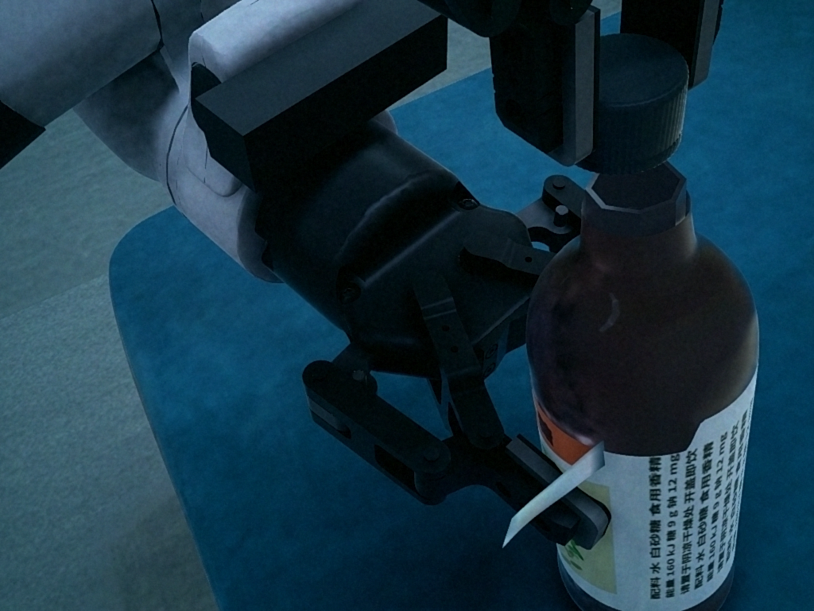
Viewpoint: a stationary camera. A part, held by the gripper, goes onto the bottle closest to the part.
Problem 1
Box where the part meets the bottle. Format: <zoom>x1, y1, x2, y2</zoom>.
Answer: <zoom>510, 0, 780, 270</zoom>
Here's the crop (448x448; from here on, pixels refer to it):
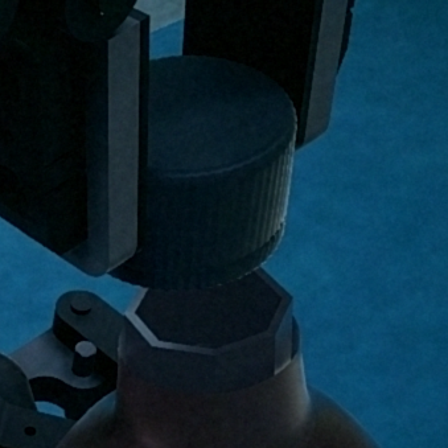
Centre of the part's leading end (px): (176,223)
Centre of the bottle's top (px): (207,305)
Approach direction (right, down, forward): [0.20, 0.72, 0.67]
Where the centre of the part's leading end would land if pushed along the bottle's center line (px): (179,305)
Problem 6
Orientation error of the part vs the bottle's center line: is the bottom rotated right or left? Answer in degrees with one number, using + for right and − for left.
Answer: -5
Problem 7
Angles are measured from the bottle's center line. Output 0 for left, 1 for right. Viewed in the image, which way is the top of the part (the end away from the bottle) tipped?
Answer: 1
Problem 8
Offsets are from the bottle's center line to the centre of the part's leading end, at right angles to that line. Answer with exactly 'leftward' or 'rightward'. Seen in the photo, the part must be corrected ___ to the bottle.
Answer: rightward
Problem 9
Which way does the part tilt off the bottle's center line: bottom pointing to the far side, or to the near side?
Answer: Far side
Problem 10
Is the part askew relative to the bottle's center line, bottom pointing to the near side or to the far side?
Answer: Far side
